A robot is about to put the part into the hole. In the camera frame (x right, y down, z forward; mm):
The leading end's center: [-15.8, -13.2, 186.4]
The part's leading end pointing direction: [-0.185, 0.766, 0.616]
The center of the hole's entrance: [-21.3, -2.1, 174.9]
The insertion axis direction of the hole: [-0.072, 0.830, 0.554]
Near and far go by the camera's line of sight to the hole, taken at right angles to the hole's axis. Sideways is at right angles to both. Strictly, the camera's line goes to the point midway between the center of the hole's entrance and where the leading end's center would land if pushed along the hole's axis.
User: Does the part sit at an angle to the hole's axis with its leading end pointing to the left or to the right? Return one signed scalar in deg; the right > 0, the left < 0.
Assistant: -6
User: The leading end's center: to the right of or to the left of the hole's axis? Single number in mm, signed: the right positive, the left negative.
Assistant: 6.5
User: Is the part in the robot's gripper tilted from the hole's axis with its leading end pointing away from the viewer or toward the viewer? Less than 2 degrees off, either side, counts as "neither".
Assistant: Away
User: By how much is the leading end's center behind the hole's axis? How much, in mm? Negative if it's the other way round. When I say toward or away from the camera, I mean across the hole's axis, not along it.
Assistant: 15.3
